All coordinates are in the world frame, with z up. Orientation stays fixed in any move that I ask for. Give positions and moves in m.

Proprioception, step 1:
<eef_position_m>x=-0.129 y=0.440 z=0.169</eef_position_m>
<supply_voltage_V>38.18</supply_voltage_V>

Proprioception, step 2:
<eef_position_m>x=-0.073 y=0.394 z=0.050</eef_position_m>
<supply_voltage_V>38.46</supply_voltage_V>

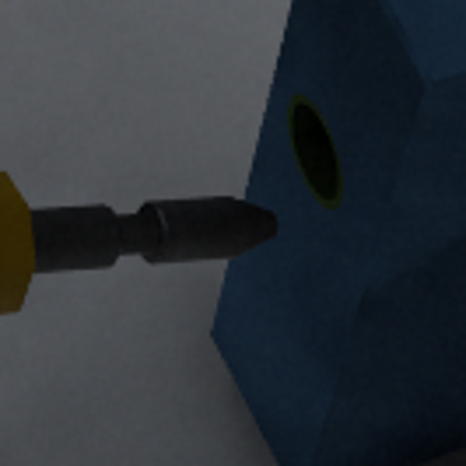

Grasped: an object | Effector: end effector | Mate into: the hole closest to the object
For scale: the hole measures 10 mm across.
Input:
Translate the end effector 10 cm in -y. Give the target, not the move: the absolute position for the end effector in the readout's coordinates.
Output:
x=-0.073 y=0.294 z=0.050
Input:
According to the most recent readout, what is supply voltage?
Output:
38.46 V
